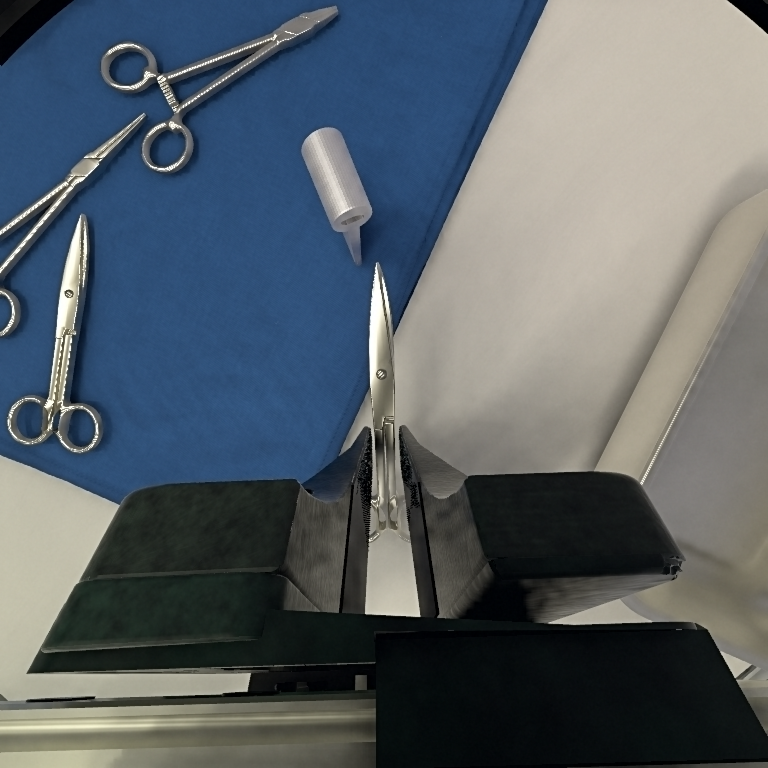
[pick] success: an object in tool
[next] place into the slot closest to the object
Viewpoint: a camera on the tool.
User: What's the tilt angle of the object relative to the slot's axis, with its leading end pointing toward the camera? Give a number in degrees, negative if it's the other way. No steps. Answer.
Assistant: 11
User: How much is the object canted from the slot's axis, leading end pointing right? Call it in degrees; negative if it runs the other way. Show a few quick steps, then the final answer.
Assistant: Leading end at (377, 262)
50 mm back along its center line: (382, 379)
If it were straight, that would be at (423, 374)
The difference has a component of 40.6 px left
At about 2.29 px/mm, that's 40.6 / 2.29 = 17.7 mm
Its back end leans asin(17.7 / 50) = 21° that way, so its leading end points right
Answer: 21
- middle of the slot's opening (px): (352, 219)
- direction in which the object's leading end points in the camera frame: [-0.04, -0.96, -0.27]
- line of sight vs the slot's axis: 66°
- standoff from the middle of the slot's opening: 19.4 mm
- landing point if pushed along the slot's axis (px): (359, 217)
